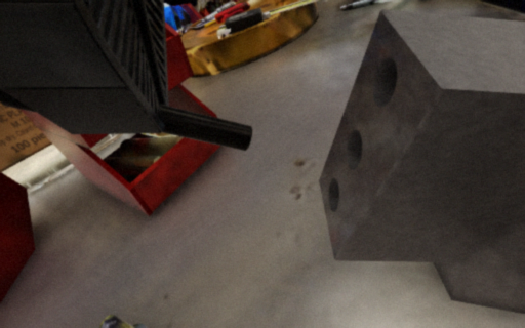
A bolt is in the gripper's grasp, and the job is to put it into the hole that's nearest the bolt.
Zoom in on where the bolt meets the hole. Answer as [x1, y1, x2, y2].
[110, 10, 410, 310]
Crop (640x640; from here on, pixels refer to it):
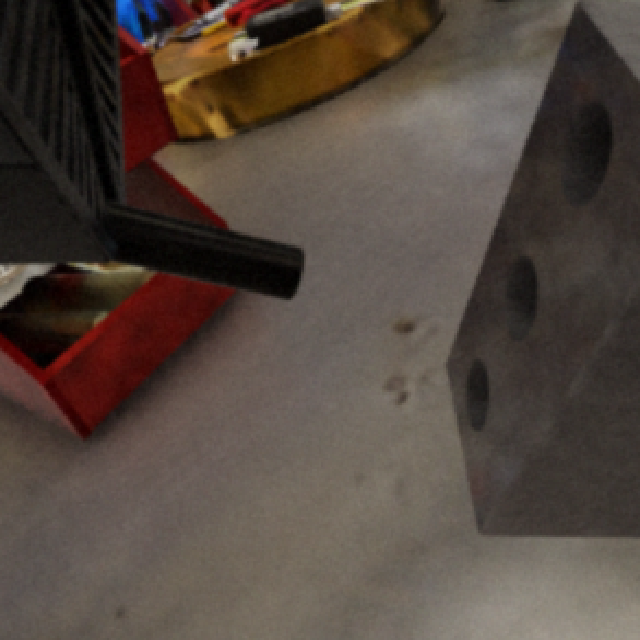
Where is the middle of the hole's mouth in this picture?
(520, 298)
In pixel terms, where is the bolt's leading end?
(297, 274)
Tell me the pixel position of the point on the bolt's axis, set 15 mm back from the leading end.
(201, 252)
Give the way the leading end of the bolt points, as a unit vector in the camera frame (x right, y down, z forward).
[0.95, 0.20, 0.23]
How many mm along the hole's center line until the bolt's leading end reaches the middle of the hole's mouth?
34.2 mm
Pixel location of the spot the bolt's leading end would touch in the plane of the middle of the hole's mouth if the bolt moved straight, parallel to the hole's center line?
(512, 285)
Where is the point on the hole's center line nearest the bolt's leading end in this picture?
(297, 288)
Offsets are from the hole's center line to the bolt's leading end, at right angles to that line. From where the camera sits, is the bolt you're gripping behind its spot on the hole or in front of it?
Behind
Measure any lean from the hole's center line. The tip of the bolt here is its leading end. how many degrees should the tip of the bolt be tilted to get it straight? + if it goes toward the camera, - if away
+9°
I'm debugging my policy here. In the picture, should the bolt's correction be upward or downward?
Downward
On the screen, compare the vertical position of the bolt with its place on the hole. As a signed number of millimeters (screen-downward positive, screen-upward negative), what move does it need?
+2.0 mm
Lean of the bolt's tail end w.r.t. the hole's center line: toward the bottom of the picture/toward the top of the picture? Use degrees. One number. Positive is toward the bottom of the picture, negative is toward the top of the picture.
-10
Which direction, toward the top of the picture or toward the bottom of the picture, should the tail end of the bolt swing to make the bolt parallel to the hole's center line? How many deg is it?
10° down
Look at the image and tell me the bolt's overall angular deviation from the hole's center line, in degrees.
13
